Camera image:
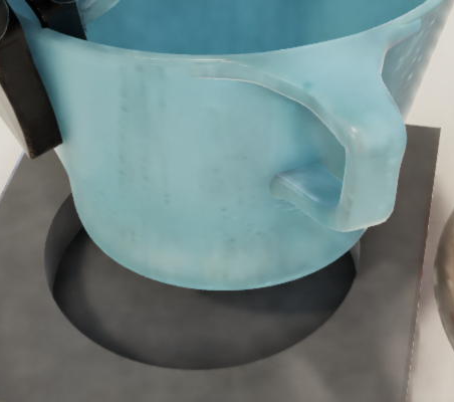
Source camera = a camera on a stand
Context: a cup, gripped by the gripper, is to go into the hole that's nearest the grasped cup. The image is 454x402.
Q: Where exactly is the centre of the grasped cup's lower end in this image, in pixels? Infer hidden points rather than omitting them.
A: [227, 199]
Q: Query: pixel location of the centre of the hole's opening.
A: [201, 242]
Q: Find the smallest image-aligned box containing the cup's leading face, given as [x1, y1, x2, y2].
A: [82, 120, 372, 295]
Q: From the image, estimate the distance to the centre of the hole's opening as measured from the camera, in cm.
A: 26.9 cm
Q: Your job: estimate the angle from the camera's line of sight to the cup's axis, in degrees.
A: 52.9°
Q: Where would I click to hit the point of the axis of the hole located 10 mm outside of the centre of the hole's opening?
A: [199, 212]
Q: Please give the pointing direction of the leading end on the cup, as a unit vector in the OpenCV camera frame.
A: [0.02, 0.80, 0.60]
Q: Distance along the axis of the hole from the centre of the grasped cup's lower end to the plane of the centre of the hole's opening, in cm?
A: 0.91 cm
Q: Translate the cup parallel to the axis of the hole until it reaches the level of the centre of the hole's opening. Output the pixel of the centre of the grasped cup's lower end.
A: [228, 226]
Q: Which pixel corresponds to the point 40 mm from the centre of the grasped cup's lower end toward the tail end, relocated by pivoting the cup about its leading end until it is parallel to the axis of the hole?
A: [219, 61]
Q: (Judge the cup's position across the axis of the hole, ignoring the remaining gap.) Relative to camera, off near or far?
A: Far
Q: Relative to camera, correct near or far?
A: Near
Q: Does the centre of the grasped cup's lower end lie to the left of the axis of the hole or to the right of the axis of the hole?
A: right
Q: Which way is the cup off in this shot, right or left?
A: It's off to the right.
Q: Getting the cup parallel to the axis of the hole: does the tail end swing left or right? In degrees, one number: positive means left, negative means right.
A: 1.3
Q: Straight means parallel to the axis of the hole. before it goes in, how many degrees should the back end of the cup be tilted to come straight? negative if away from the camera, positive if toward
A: +7.8°
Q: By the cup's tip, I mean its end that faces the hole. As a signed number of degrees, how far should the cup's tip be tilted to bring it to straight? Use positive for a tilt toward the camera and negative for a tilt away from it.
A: -7.8°
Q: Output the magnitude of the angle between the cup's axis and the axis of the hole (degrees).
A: 7.9°
